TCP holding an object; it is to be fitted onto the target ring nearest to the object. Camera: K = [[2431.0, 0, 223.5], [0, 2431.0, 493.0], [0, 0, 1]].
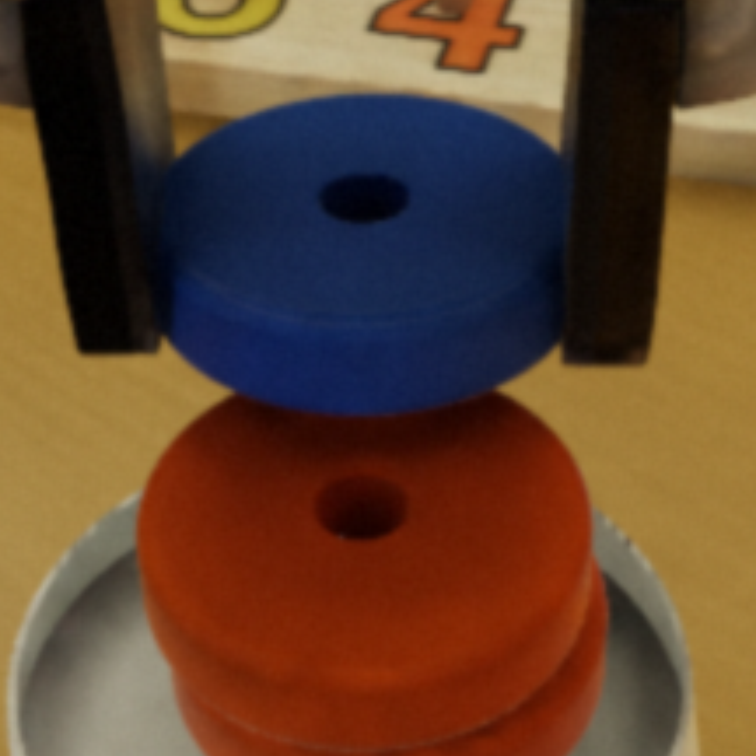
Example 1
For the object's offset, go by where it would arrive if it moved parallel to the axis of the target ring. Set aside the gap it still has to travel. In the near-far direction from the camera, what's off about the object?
It's too far from the camera.
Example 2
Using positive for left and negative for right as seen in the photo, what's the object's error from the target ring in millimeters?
-1.2 mm
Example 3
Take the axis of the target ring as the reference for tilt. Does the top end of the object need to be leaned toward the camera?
Yes
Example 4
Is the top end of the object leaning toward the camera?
No
